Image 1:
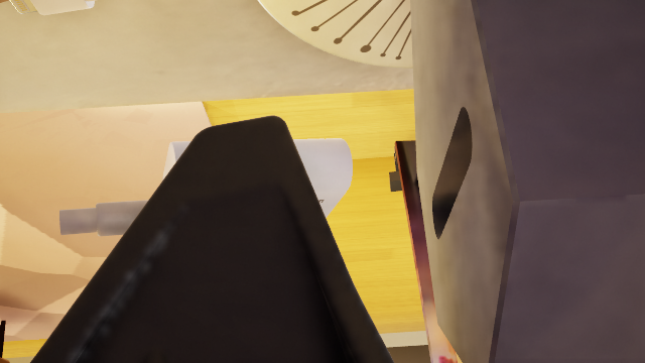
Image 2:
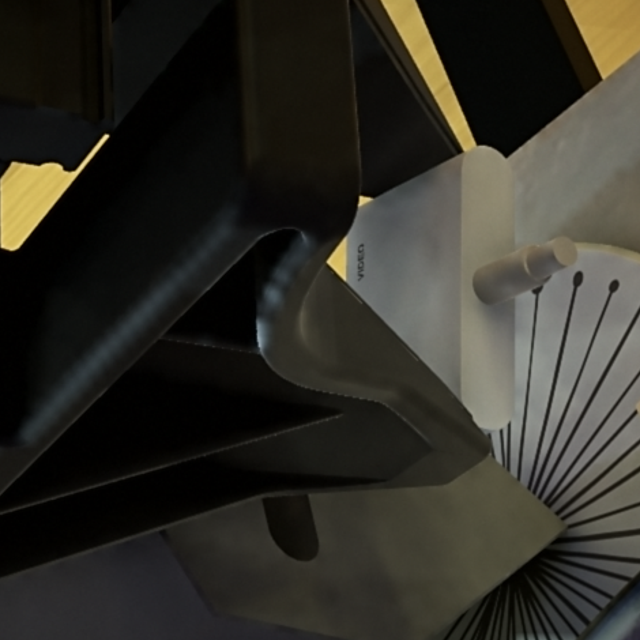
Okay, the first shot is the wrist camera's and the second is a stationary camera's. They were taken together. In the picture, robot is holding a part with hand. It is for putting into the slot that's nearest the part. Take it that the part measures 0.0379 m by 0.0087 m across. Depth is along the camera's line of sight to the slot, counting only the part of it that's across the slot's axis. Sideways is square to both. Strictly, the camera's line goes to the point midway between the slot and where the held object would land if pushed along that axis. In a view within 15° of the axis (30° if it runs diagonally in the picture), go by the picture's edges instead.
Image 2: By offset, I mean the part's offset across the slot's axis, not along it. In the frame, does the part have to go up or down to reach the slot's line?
It has to go down in the frame.
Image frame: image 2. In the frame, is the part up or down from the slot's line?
It's up from the line in the frame.
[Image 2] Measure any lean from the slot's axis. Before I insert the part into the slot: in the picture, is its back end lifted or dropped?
Dropped
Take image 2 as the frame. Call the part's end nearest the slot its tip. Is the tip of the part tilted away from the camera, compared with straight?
Yes
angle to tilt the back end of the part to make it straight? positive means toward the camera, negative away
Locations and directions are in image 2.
-20°
